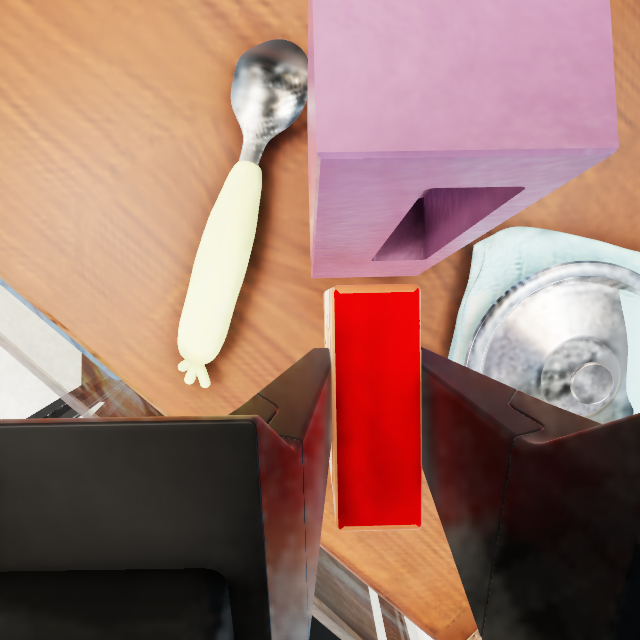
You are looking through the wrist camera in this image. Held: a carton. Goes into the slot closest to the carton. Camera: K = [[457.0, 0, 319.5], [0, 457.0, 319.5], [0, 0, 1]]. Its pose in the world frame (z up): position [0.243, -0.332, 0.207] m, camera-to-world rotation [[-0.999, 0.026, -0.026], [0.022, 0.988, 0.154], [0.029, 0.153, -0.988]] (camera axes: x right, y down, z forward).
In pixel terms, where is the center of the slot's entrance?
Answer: [425, 235]
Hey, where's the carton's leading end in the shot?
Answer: [358, 288]
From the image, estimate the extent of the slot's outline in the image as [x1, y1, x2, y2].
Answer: [370, 186, 528, 261]
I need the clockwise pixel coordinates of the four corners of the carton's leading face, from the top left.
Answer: [323, 290], [331, 285], [422, 283], [373, 289]
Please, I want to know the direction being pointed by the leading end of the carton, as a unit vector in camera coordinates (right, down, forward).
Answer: [-0.02, -1.00, -0.05]
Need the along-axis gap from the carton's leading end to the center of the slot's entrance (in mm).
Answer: 13
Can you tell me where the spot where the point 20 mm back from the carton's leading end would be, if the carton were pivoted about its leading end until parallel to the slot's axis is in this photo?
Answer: [360, 362]
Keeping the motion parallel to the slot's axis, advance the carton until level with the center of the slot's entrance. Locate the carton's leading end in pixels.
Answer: [356, 240]
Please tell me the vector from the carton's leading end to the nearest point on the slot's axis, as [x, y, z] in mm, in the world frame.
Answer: [-17.4, -1.0, 4.9]
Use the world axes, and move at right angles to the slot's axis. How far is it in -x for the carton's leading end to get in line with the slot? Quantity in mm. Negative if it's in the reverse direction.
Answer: +17
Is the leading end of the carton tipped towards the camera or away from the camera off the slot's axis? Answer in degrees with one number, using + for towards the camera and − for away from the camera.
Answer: +5.6
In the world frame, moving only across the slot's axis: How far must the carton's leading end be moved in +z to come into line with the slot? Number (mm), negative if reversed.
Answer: +5
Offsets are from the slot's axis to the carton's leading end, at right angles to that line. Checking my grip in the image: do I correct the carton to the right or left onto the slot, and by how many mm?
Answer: Right, 18 mm
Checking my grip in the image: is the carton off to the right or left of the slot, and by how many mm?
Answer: Left, 18 mm
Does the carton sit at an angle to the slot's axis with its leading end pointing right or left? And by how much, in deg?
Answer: 1.3 degrees right
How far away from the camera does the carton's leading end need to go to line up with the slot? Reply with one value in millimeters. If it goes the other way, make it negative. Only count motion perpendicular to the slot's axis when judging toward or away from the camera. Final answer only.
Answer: -2
